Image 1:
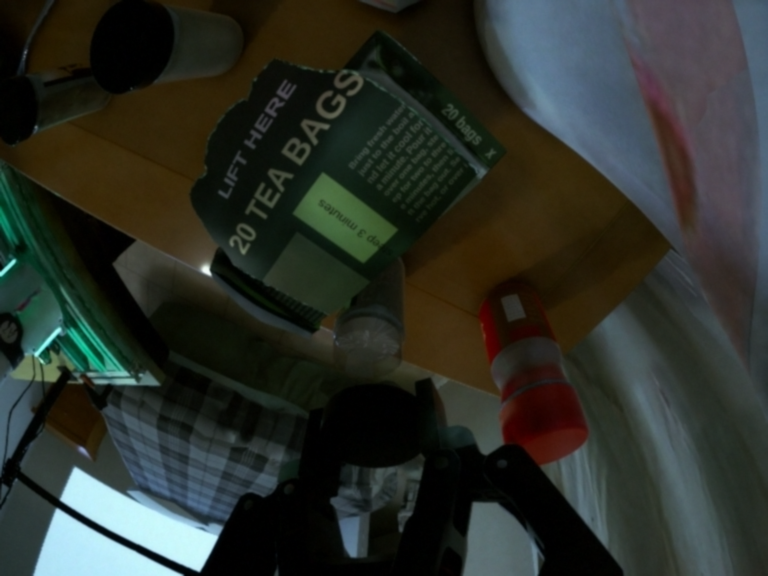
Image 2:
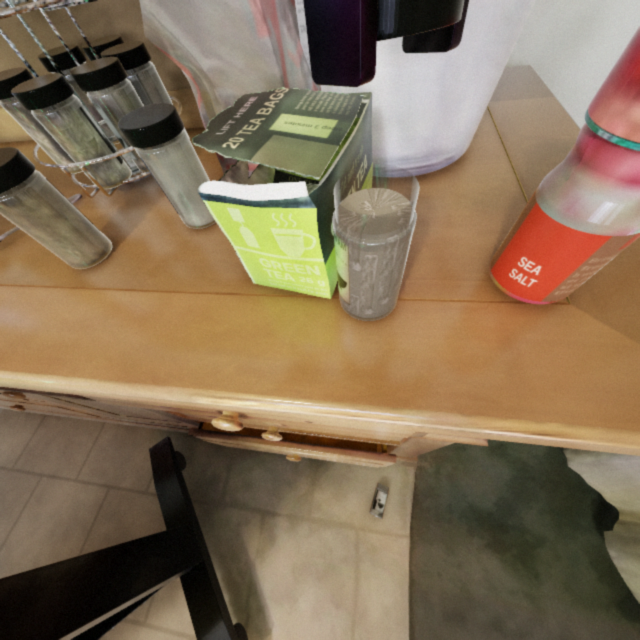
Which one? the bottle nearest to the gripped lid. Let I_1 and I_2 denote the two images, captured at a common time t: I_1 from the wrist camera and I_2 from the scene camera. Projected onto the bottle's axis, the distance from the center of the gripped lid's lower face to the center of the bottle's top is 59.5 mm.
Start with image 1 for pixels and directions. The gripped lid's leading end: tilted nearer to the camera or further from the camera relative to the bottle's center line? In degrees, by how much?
Further, 8°

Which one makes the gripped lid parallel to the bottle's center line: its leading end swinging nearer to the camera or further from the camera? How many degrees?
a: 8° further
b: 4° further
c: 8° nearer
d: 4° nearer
c

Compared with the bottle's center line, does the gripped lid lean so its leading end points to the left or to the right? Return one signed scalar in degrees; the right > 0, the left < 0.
-1

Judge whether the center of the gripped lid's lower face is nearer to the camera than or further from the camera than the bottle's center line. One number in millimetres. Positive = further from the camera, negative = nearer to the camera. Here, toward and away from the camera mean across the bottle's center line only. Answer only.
-11.8

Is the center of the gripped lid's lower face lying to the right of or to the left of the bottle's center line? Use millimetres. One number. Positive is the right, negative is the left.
6.4

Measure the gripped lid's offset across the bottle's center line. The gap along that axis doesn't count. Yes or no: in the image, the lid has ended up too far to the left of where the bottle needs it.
No
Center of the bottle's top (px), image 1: (368, 340)
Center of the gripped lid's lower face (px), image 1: (374, 419)
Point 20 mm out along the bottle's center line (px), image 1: (365, 367)
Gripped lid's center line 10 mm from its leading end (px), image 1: (374, 437)
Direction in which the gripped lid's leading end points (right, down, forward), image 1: [0.00, -0.47, 0.88]
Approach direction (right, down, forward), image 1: [0.04, -0.59, 0.80]
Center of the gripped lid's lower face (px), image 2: (387, 32)
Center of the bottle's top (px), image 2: (373, 209)
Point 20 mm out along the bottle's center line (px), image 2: (376, 170)
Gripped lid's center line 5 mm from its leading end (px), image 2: (388, 9)
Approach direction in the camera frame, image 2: [0.11, 0.51, 0.85]
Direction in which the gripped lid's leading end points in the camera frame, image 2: [0.13, 0.63, 0.76]
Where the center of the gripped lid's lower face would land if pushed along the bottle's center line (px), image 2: (376, 193)
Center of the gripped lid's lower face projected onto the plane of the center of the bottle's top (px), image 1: (381, 327)

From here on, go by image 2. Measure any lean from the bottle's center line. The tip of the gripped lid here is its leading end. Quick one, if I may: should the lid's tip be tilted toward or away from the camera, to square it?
Away

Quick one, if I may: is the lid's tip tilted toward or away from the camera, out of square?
Toward

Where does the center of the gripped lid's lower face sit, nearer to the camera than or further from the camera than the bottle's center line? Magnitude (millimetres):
Further, 13.4 mm
